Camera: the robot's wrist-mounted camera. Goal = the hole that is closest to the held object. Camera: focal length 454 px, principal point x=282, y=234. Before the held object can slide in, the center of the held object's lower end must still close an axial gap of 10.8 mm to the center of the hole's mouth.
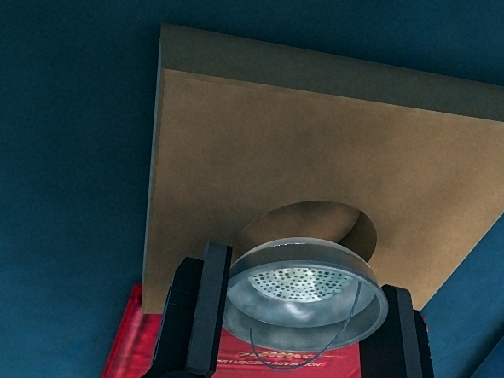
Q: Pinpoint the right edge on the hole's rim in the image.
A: x=376, y=236

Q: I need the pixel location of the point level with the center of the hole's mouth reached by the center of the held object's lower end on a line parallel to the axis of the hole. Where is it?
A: x=293, y=247

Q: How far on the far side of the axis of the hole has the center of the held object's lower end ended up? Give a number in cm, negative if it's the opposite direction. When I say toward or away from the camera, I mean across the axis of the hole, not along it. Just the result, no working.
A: -0.56

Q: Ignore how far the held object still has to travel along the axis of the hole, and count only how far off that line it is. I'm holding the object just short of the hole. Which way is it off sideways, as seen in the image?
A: Left.

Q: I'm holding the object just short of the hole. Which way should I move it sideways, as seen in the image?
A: Right.

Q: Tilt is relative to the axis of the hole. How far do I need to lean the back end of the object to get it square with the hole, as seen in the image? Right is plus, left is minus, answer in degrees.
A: 11°

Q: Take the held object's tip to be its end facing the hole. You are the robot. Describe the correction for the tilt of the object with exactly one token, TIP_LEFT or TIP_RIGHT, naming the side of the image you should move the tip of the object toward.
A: TIP_LEFT

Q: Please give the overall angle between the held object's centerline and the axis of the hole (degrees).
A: 11 deg
